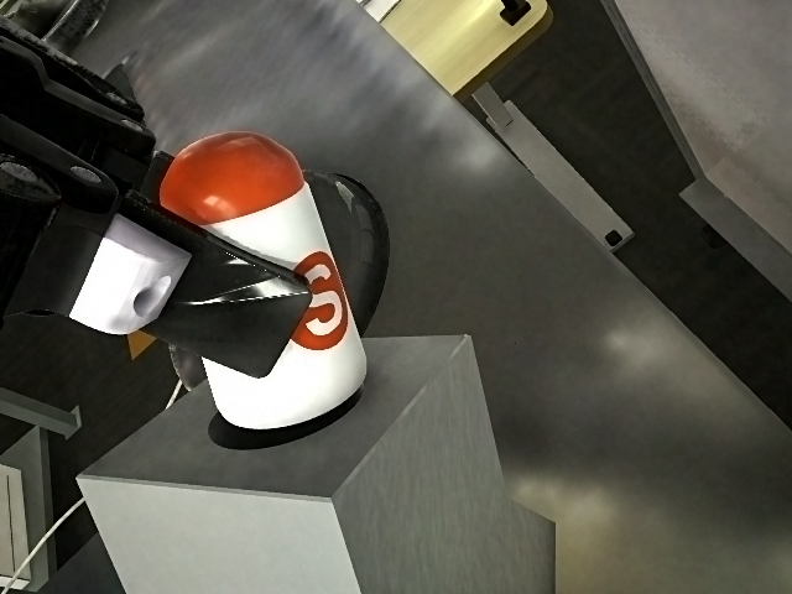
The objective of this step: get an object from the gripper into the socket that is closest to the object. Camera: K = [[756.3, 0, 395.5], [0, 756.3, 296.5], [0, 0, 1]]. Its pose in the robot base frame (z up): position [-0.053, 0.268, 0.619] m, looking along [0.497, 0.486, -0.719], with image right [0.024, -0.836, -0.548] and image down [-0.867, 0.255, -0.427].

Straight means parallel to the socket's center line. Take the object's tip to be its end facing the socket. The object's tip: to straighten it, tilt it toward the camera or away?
Toward, by 5°.

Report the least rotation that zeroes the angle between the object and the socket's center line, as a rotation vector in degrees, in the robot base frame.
[-2, 4, 3]

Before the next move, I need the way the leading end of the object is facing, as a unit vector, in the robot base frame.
[-0.57, 0.25, -0.78]

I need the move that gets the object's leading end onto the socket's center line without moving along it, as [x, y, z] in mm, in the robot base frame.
[-3.7, 0.0, 3.1]

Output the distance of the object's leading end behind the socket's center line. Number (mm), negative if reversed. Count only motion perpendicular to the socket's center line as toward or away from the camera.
3.9

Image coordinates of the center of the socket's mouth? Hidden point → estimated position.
[286, 405]

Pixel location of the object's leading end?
[293, 385]

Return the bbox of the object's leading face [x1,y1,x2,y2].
[219, 347, 367, 431]

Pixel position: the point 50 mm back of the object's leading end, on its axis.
[228, 177]

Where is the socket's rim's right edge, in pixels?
[362, 379]

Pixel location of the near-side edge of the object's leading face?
[306, 422]

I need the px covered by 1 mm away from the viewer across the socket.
1.8

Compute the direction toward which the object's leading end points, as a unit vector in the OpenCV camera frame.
[0.21, 0.89, 0.40]

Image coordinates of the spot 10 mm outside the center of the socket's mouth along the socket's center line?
[273, 365]

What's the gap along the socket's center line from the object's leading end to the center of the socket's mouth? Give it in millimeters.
2.4 mm

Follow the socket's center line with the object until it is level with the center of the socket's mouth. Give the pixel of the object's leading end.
[296, 394]

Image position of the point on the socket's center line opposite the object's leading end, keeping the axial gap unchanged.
[283, 396]
